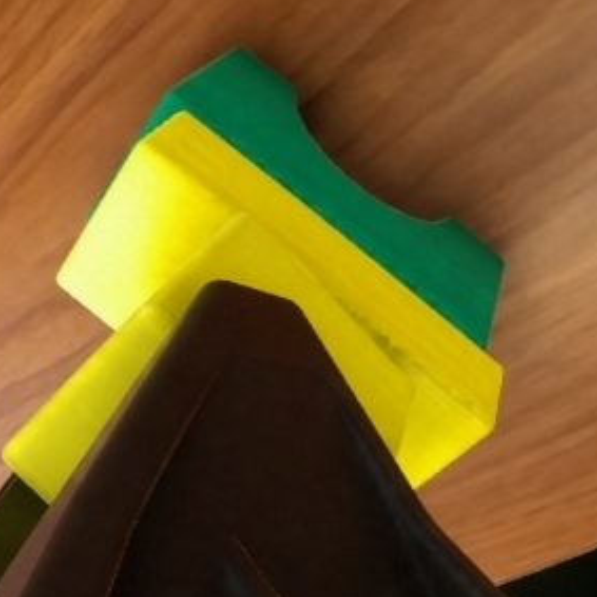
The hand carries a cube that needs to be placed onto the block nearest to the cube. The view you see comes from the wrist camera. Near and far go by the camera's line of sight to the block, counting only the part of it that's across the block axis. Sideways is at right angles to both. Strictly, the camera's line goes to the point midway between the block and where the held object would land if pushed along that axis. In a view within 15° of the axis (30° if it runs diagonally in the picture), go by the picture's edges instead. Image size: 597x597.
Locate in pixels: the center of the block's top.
[262, 353]
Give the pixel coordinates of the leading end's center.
[257, 364]
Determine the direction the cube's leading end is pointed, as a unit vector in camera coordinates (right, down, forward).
[0.32, -0.42, 0.85]
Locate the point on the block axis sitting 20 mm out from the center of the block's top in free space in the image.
[207, 442]
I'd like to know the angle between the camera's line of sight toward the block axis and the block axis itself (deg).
38°
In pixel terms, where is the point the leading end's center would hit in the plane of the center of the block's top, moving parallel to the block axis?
[278, 330]
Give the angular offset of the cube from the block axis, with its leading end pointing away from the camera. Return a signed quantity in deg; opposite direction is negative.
6
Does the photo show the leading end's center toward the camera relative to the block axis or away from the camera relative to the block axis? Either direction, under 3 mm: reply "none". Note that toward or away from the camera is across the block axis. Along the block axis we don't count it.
toward
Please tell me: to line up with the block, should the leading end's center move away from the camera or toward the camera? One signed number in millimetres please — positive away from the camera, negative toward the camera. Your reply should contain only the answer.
4.7
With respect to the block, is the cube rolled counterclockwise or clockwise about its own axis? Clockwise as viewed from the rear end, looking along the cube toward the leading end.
clockwise
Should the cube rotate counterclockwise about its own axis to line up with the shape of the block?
yes
